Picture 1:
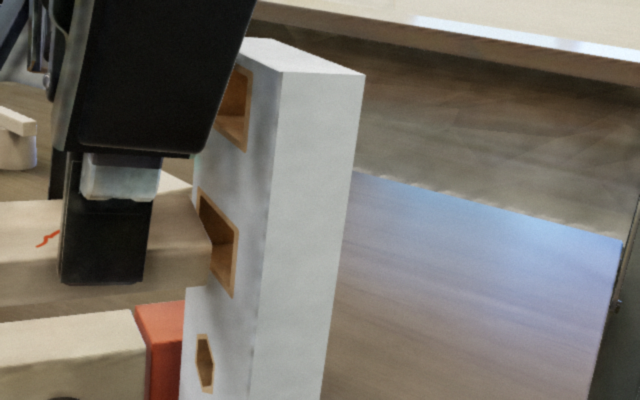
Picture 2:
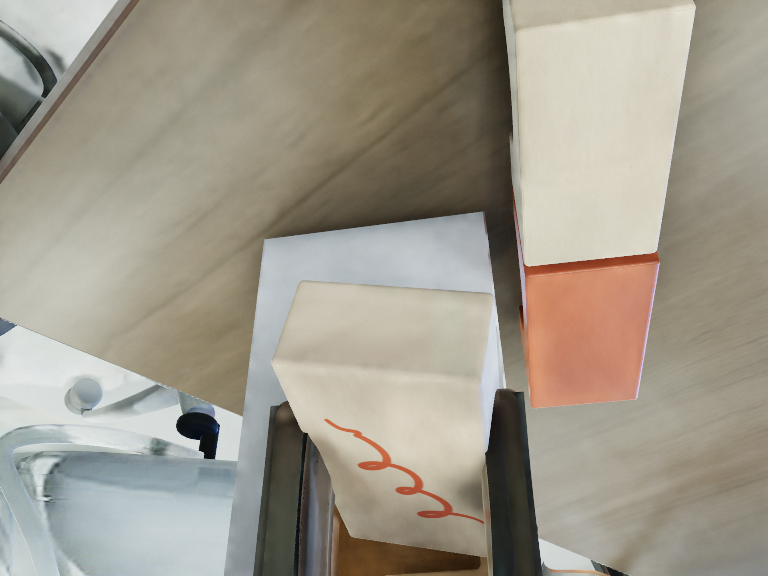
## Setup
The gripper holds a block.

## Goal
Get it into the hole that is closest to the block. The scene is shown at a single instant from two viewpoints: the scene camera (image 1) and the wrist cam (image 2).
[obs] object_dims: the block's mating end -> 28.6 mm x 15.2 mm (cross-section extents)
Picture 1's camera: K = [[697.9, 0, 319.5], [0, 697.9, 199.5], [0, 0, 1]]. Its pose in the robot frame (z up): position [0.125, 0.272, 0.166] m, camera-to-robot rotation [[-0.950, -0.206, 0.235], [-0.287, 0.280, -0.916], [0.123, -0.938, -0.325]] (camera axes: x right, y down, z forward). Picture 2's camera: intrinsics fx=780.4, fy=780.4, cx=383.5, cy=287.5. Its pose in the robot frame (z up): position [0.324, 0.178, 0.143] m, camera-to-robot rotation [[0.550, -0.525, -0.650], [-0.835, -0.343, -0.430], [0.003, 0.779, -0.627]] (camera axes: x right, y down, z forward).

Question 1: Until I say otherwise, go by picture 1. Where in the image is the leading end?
(197, 238)
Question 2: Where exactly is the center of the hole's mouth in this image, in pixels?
(214, 239)
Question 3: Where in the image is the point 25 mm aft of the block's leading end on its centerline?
(113, 244)
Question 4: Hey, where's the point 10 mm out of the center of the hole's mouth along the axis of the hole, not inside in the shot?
(181, 241)
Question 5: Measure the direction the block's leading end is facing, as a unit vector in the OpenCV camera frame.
[0.90, -0.05, 0.43]
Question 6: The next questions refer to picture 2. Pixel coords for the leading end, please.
(428, 511)
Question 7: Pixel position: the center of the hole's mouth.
(398, 529)
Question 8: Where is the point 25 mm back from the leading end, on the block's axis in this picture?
(413, 449)
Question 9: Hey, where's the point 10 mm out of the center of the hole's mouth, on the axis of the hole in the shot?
(389, 509)
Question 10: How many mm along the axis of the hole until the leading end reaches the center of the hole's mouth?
3 mm
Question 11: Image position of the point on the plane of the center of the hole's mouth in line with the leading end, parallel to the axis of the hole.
(430, 516)
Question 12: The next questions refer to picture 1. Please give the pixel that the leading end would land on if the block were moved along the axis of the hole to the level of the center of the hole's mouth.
(207, 237)
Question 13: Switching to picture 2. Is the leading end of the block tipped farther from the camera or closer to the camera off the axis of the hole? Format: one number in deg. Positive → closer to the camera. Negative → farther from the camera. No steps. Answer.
0
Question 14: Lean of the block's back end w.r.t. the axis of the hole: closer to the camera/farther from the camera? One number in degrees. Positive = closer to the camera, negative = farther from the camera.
0
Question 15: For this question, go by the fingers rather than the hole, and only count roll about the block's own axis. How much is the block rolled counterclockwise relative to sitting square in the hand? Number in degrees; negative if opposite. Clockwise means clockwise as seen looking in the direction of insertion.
-11
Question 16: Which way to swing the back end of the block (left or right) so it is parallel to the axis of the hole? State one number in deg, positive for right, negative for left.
-2
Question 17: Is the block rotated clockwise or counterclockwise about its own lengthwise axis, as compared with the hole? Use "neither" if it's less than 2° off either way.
clockwise
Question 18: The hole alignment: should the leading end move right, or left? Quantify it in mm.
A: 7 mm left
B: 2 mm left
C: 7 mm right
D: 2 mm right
A
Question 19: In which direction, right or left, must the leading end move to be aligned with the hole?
left
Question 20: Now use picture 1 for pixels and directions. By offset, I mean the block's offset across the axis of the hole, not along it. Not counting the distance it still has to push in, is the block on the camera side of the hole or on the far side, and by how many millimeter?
On the far side, 7 mm.
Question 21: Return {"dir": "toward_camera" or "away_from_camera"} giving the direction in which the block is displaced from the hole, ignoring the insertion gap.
{"dir": "away_from_camera"}
